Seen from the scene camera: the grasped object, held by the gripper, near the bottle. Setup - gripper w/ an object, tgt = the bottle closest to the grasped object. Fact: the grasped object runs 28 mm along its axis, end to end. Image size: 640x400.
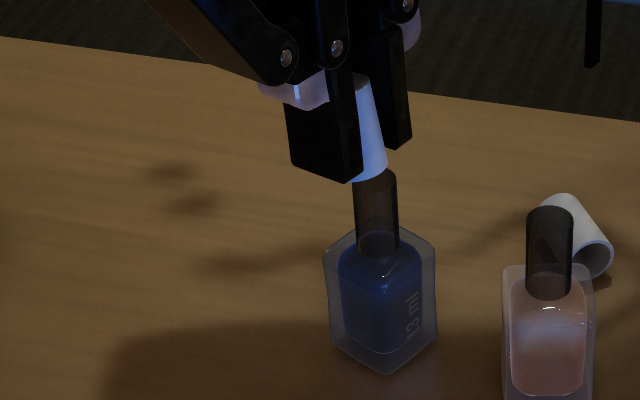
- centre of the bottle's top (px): (373, 179)
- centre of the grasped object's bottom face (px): (359, 168)
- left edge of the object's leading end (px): (330, 173)
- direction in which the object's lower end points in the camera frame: [0.21, 0.86, 0.46]
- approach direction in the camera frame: [0.08, 0.78, 0.62]
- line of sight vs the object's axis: 63°
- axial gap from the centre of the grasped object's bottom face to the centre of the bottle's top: 4.6 mm
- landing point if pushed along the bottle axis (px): (360, 180)
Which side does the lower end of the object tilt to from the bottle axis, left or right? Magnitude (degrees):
right, 8°
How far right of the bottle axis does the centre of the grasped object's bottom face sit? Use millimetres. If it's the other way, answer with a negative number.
-4.0
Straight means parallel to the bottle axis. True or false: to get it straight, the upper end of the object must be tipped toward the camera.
True
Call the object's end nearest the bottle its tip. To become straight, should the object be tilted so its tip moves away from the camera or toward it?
It should be tilted so its tip moves away from the camera.
